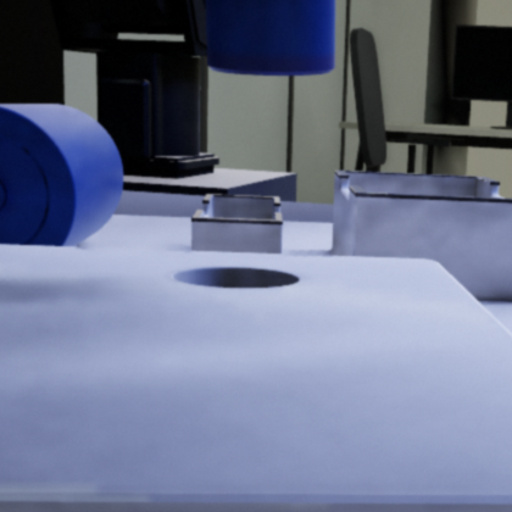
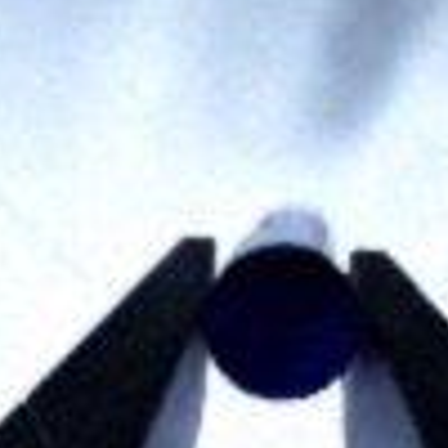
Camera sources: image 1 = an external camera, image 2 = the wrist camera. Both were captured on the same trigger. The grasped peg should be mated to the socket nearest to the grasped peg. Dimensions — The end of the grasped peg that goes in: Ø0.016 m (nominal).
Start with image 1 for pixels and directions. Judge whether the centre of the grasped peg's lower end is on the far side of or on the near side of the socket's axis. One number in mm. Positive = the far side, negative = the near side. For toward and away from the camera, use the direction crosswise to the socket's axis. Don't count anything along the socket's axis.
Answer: -3.8

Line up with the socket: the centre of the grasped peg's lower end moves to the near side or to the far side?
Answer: Far side

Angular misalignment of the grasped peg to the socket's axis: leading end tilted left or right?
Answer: Right

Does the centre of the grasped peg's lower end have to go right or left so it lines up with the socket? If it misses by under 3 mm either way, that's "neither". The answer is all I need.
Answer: Left

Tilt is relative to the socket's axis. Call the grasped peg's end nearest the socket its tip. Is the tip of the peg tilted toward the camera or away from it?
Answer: away

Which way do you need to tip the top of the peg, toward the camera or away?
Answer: away
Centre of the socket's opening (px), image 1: (236, 276)
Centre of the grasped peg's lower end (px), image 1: (271, 70)
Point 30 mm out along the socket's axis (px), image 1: (240, 46)
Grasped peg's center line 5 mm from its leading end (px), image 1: (271, 28)
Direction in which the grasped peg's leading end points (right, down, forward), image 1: [-0.03, 0.94, 0.34]
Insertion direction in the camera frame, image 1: [-0.05, 0.97, 0.23]
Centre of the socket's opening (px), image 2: (294, 246)
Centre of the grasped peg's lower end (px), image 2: (275, 274)
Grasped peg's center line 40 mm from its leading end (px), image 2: (278, 309)
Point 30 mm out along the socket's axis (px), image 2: (310, 276)
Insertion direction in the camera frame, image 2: [-0.03, -0.15, 0.99]
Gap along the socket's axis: 27.2 mm
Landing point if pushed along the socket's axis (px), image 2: (266, 247)
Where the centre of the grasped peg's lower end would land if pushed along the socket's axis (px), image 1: (266, 282)
